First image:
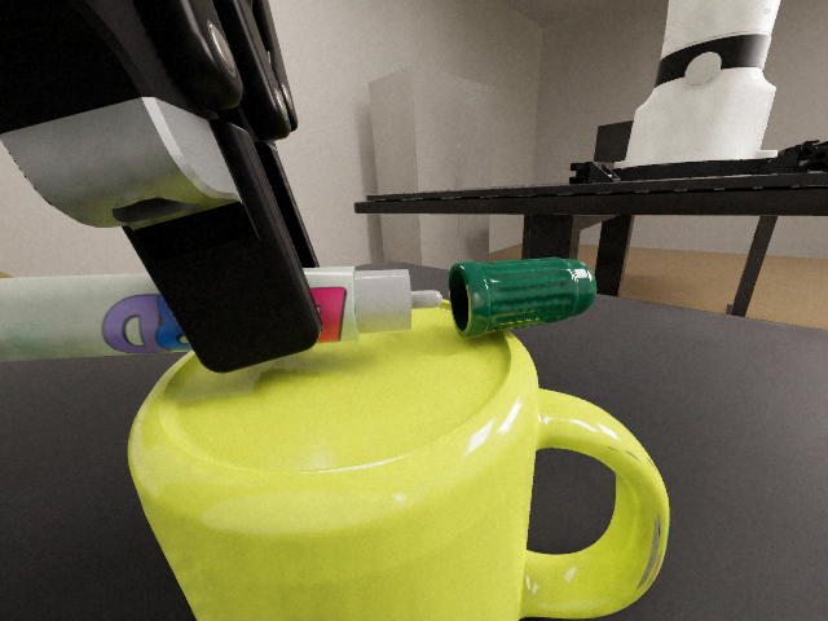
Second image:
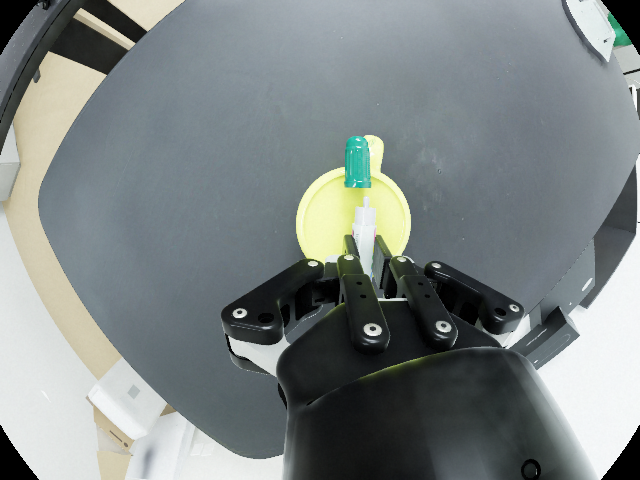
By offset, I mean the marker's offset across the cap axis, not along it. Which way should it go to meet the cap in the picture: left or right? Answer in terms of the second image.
Left
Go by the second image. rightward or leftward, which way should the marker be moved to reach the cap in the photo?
leftward
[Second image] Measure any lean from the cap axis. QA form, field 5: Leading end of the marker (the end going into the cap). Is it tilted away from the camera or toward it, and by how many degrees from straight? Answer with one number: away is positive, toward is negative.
3°
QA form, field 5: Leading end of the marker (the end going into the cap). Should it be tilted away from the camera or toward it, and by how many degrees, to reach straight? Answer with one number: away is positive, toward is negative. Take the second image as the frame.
-3°
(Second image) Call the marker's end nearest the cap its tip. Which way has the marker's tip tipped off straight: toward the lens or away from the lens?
Away from the lens, by 3°.
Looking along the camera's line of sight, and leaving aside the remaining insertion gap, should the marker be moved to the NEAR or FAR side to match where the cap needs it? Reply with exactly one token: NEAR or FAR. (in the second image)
FAR
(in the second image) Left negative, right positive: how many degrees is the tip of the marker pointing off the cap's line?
3°
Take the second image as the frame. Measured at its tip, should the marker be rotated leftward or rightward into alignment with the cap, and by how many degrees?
Leftward, 3°
